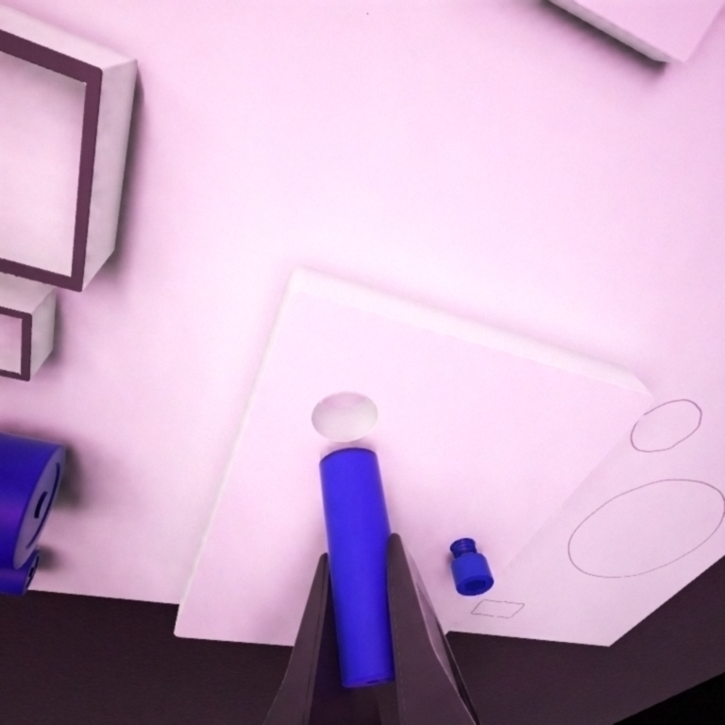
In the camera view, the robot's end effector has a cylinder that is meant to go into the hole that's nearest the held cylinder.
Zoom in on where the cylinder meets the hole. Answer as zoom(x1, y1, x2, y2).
zoom(170, 365, 530, 725)
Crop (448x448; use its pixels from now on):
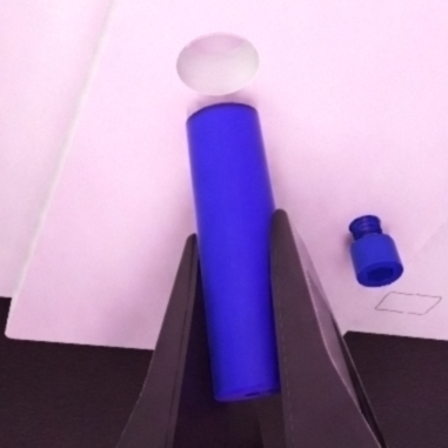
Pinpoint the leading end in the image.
(222, 119)
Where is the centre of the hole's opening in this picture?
(218, 65)
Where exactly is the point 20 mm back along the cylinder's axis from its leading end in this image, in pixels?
(236, 213)
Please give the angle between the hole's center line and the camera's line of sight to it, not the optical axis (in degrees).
42
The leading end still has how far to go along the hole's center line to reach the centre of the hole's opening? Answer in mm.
6 mm
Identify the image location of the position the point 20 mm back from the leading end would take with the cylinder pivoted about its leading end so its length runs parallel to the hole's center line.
(230, 199)
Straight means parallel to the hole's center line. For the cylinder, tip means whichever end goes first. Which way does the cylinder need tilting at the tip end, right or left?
Right
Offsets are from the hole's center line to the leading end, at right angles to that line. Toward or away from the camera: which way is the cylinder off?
Away from the camera
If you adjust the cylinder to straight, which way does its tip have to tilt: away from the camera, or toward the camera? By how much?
Away from the camera, 17 degrees
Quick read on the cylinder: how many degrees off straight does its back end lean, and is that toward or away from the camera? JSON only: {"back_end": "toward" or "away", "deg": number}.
{"back_end": "away", "deg": 17}
